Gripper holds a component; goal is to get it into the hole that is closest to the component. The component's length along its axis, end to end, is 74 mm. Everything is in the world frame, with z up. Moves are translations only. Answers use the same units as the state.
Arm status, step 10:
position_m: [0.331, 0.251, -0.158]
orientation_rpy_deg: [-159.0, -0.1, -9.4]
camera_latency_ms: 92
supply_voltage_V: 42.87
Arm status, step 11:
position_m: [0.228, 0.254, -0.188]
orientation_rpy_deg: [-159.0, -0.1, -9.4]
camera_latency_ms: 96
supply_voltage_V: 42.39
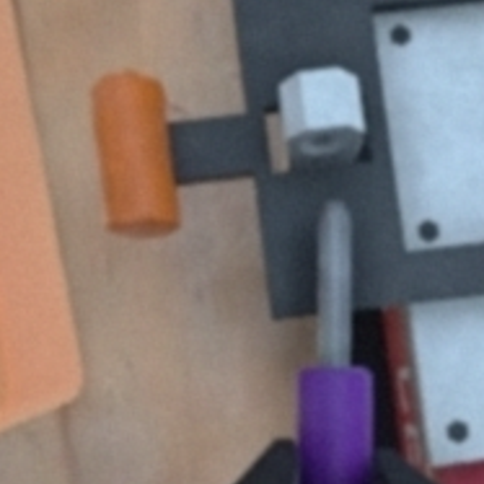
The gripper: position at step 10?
[0.331, 0.251, -0.158]

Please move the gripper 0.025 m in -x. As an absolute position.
[0.203, 0.254, -0.188]
